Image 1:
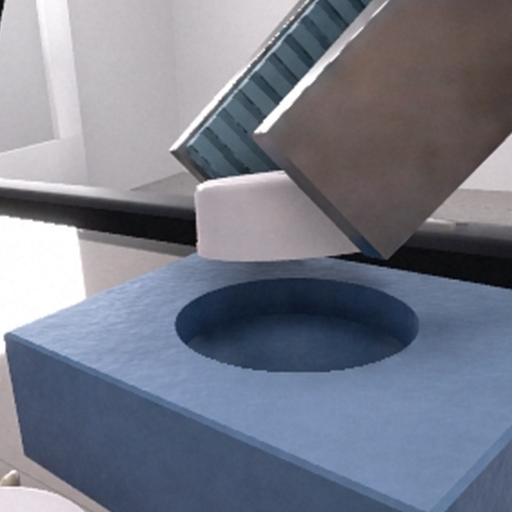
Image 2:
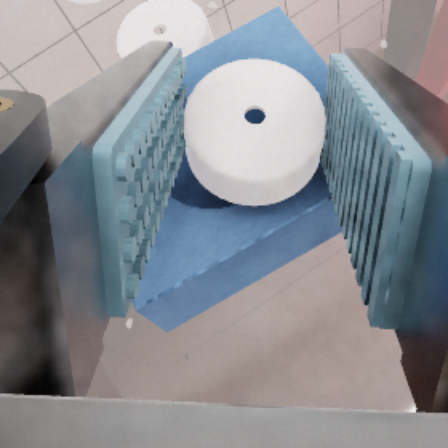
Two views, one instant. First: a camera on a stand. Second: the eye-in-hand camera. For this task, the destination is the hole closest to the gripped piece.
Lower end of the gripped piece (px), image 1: (292, 244)
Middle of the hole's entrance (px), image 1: (290, 318)
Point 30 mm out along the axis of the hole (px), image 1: (290, 113)
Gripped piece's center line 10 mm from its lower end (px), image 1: (289, 182)
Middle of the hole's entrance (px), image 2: (217, 143)
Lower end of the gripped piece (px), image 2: (253, 143)
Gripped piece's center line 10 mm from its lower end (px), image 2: (254, 118)
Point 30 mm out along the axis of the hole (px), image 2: (185, 62)
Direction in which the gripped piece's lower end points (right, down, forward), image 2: [0.00, 0.38, 0.93]
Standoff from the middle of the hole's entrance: 8 mm
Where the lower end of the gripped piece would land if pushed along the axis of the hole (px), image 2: (258, 160)
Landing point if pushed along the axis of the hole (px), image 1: (293, 290)
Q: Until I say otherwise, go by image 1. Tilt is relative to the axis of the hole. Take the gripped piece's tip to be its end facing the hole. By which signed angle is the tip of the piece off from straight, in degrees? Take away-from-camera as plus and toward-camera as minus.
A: -10°
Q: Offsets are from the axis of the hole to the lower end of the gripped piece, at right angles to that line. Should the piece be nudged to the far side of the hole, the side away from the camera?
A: No
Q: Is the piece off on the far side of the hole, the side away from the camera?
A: Yes
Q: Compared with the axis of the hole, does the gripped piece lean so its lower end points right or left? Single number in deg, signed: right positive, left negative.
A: +3
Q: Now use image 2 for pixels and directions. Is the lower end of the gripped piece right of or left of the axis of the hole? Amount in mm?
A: Right, 8 mm
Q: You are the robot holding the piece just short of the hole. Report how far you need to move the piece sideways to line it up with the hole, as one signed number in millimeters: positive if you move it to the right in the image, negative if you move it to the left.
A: -8 mm
